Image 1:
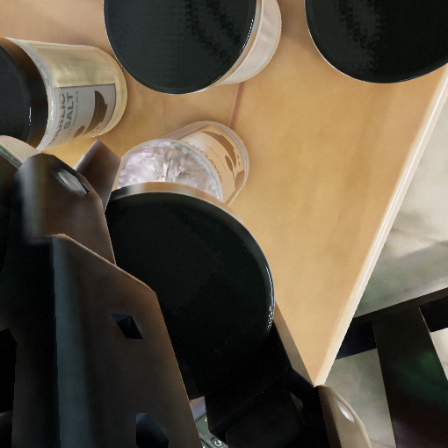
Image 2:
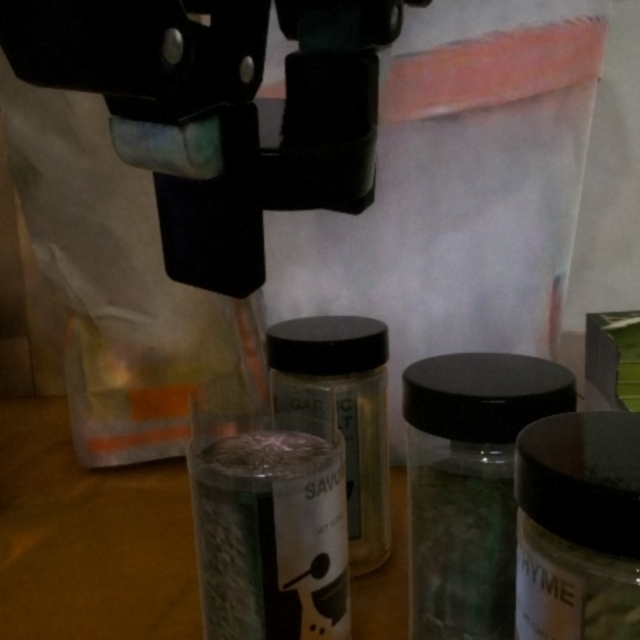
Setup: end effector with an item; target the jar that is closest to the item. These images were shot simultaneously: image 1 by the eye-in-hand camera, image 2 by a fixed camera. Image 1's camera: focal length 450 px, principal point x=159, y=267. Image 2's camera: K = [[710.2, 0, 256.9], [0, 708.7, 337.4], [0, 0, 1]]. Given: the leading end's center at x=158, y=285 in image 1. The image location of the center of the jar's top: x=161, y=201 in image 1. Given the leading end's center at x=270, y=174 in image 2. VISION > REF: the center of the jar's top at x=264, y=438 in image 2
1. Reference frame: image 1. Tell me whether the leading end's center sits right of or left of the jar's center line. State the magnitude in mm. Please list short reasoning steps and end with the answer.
Leading end at x=158, y=285, jar at x=161, y=201
Gap along the axis ≈ 70.9 mm
Pushed straight on, it lands at x=223, y=201
Its miss has a component of 62.0 px right
Scale that way ≈ 2.69 px/mm
Offset = 62.0 / 2.69 = 23.0 mm
So: Right, 23.0 mm
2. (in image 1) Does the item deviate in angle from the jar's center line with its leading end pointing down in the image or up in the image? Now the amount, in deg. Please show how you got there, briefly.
Leading end at x=158, y=285
10 mm back along its center line: x=158, y=305
If it were straight, that would be at x=142, y=306
The difference has a component of 2.7 px up in the image
At about 4.49 px/mm, that's 2.7 / 4.49 = 0.6 mm
Its rear end leans asin(0.6 / 10) = 3° that way, so its leading end points down in the image
So: Down, 3°
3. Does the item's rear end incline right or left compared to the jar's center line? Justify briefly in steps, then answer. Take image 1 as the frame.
Leading end at x=158, y=285
10 mm back along its center line: x=158, y=305
If it were straight, that would be at x=142, y=306
The difference has a component of 15.8 px right
At about 4.86 px/mm, that's 15.8 / 4.86 = 3.3 mm
Its rear end leans asin(3.3 / 10) = 19° that way, so its leading end points left
So: Right
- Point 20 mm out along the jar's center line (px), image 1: x=141, y=217
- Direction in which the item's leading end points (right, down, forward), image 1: [-0.01, -0.35, 0.94]
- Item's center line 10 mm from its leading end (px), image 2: x=273, y=129
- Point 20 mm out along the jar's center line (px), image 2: x=260, y=368
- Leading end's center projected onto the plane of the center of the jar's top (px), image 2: x=287, y=470
